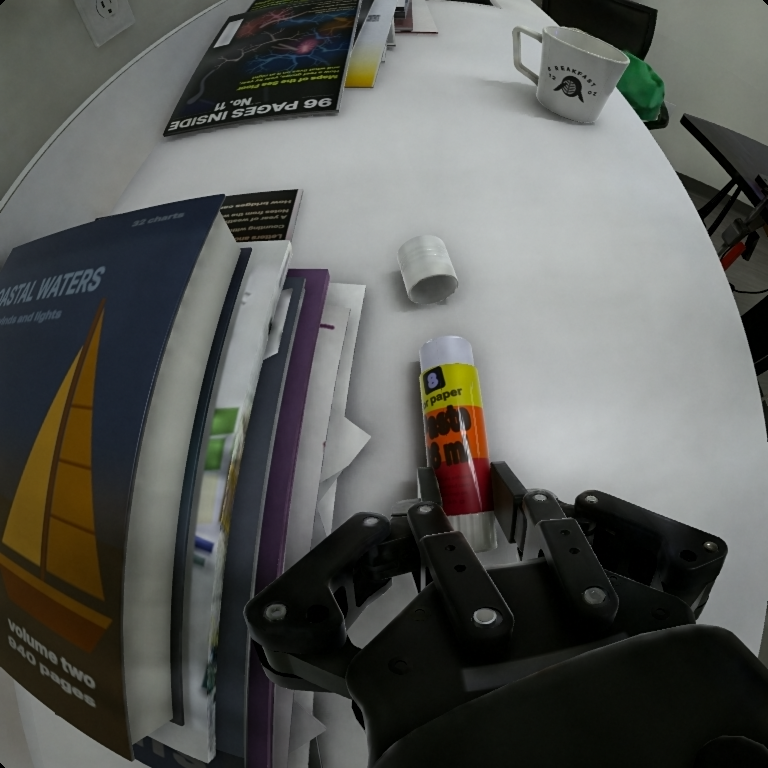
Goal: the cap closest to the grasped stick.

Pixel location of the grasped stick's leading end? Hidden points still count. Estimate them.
(444, 345)
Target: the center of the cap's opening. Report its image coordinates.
(433, 290)
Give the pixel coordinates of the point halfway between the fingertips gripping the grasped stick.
(460, 483)
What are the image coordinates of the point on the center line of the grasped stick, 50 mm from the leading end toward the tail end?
(456, 442)
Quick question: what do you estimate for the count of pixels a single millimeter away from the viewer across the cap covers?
1.0
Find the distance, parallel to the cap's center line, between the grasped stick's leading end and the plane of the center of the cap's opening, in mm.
34.0 mm
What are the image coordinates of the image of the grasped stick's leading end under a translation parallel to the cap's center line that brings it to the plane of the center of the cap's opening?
(428, 291)
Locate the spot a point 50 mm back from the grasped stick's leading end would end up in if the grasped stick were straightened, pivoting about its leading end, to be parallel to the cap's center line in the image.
(470, 439)
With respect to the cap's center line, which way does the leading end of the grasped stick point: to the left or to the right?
right
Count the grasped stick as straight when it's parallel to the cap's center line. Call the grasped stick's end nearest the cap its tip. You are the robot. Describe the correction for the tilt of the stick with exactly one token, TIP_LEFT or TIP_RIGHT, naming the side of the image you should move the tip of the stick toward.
TIP_LEFT
